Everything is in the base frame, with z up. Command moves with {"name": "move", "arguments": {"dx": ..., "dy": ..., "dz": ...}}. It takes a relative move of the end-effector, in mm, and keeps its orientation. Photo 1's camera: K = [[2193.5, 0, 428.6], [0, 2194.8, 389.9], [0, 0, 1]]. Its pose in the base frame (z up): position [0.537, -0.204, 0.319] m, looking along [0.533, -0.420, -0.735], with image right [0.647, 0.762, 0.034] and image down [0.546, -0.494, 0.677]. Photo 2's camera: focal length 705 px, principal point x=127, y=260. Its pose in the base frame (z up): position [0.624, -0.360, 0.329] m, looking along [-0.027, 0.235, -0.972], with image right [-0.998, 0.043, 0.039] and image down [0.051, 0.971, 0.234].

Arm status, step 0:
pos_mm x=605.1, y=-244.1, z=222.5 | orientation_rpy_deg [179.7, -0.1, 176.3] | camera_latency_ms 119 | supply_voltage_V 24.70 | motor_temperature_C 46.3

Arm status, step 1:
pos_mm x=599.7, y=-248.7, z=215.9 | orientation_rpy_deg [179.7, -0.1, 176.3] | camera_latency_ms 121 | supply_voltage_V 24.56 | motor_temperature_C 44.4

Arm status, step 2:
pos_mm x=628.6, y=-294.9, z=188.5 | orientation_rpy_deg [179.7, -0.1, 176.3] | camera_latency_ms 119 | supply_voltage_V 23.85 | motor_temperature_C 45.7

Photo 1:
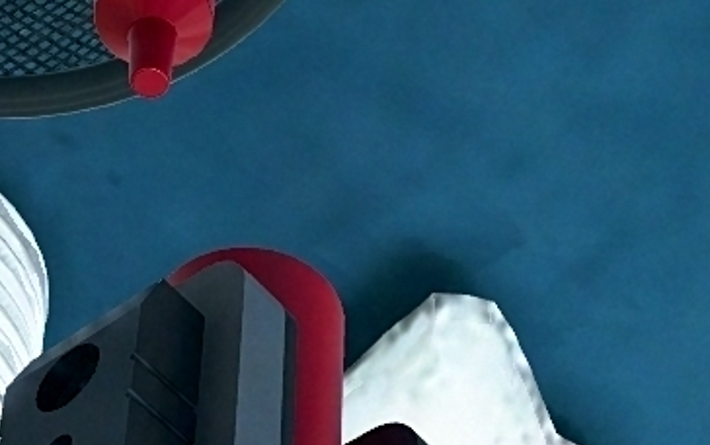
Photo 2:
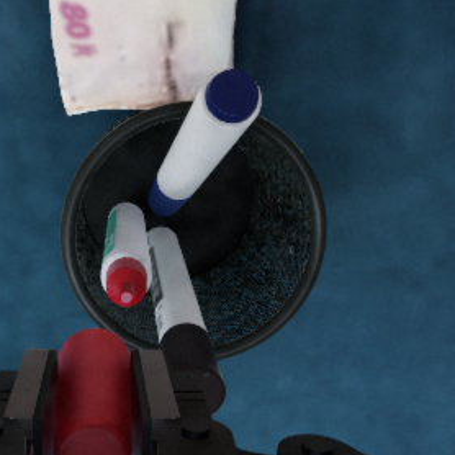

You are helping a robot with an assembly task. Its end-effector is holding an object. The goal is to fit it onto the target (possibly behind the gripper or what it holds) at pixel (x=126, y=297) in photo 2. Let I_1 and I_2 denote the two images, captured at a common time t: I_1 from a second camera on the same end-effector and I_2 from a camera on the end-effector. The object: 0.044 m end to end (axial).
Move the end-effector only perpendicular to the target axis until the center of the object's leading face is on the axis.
{"name": "move", "arguments": {"dx": -9.3, "dy": -5.8, "dz": 0.0}}
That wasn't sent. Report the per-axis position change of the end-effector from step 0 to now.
x=23.5, y=-50.8, z=-34.0
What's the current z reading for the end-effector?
188.5 mm
